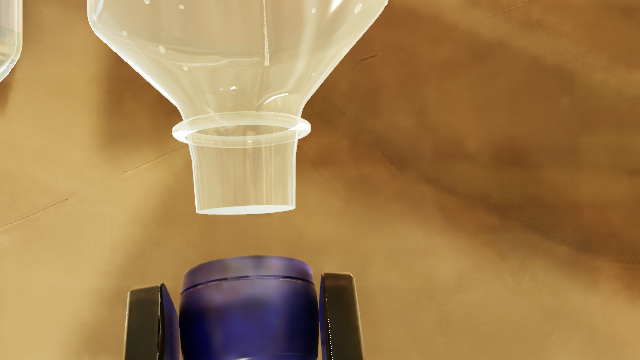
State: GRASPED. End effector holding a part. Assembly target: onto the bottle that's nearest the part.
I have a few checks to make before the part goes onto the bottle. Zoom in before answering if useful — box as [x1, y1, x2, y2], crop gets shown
[120, 140, 340, 360]
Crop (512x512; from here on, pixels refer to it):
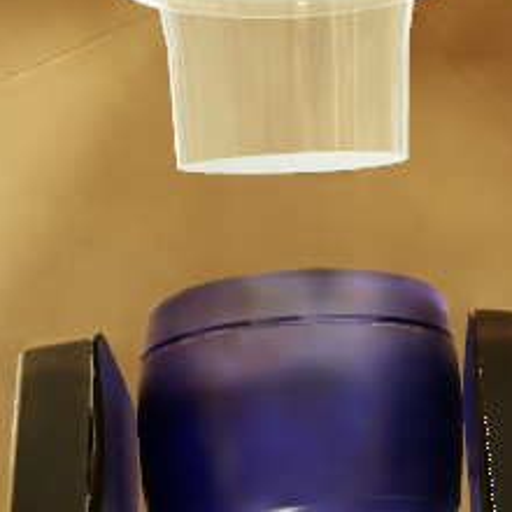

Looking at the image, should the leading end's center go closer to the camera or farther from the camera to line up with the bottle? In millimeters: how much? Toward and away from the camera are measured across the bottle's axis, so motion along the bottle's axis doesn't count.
Can't tell exactly from this view: somewhere between 11 mm closer and 2 mm farther. A closer look or another angle would help.

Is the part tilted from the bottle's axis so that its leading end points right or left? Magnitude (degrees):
0°

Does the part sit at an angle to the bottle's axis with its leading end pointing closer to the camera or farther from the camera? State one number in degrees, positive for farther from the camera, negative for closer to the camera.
16
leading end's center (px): x=297, y=309
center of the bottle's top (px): x=294, y=164
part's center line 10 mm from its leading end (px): x=302, y=410
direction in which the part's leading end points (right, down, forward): [-0.09, -0.92, 0.39]
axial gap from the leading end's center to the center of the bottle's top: 14 mm
